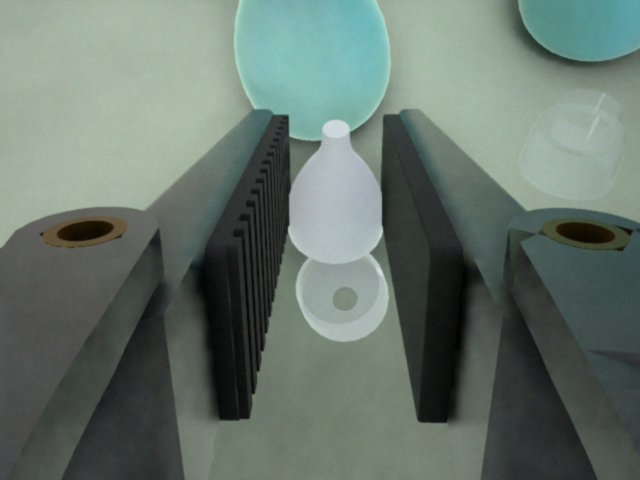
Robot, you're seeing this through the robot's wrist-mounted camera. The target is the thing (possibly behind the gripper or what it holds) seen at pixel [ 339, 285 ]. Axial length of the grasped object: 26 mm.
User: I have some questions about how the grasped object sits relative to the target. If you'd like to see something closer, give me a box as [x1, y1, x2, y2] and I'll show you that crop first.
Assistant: [150, 140, 490, 480]
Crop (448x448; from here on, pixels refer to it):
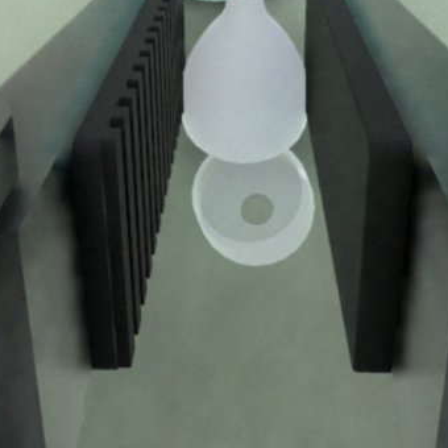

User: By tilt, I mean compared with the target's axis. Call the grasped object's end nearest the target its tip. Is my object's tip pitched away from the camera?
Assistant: No.

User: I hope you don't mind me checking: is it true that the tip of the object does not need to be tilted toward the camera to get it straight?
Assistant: Yes

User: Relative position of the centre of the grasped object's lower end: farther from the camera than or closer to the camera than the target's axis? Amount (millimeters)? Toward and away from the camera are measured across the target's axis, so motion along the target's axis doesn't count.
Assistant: Farther, 9.4 mm

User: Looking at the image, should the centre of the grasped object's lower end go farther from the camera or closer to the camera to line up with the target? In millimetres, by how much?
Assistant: Closer, 9.4 mm

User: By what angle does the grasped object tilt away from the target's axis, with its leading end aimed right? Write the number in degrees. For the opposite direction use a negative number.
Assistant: -11.7
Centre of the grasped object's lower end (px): (244, 112)
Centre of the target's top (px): (249, 191)
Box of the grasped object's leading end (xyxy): [181, 65, 307, 164]
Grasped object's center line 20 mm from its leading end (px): (245, 19)
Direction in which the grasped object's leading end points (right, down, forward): [0.01, 0.61, 0.79]
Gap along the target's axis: 9.0 mm
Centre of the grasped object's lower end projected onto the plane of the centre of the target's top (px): (250, 133)
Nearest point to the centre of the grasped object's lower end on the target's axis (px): (242, 173)
